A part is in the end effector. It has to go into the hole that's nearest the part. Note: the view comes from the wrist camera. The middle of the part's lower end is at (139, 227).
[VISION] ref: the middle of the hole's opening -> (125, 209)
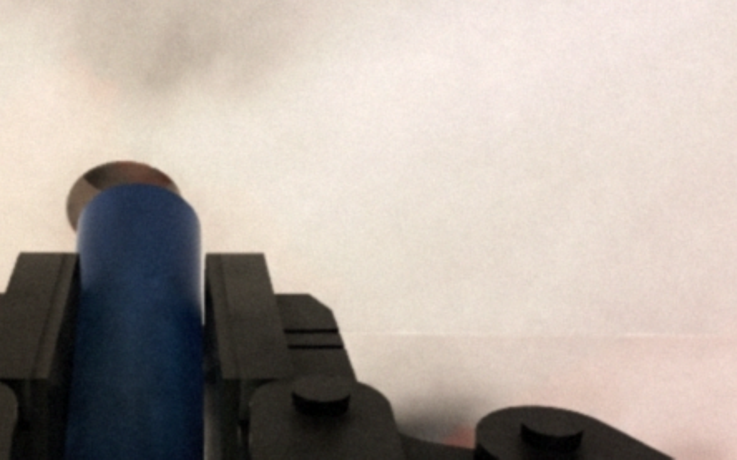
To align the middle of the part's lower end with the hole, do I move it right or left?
Left
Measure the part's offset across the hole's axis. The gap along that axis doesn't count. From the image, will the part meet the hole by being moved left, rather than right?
Yes
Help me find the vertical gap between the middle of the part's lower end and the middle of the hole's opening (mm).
17.2
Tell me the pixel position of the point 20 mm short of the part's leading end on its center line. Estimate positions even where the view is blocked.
(134, 344)
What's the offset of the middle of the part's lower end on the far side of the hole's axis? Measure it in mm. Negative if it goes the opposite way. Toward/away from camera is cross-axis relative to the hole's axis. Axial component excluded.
-10.7
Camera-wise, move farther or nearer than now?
Farther
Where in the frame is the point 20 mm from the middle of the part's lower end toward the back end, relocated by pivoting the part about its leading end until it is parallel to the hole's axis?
(134, 337)
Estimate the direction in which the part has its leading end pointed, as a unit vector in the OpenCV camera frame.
[-0.01, -0.58, 0.82]
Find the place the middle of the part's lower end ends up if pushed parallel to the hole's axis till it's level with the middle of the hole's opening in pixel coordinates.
(143, 149)
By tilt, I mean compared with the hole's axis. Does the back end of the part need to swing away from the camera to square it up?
No
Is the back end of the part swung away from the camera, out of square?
Yes
